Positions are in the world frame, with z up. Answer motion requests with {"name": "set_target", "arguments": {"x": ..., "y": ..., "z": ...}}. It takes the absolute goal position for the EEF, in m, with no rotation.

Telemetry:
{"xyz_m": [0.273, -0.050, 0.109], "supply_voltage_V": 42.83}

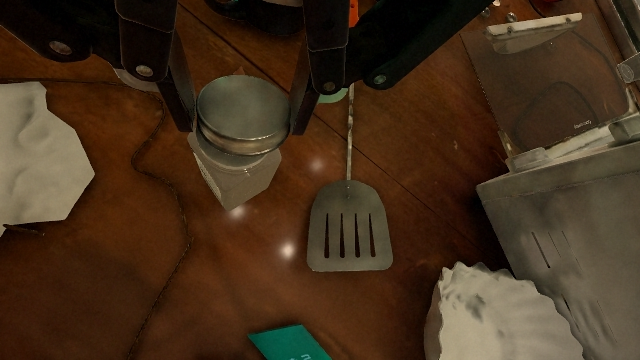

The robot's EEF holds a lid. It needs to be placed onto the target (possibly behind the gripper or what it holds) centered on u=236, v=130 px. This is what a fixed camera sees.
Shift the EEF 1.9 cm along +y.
{"name": "set_target", "arguments": {"x": 0.273, "y": -0.031, "z": 0.109}}
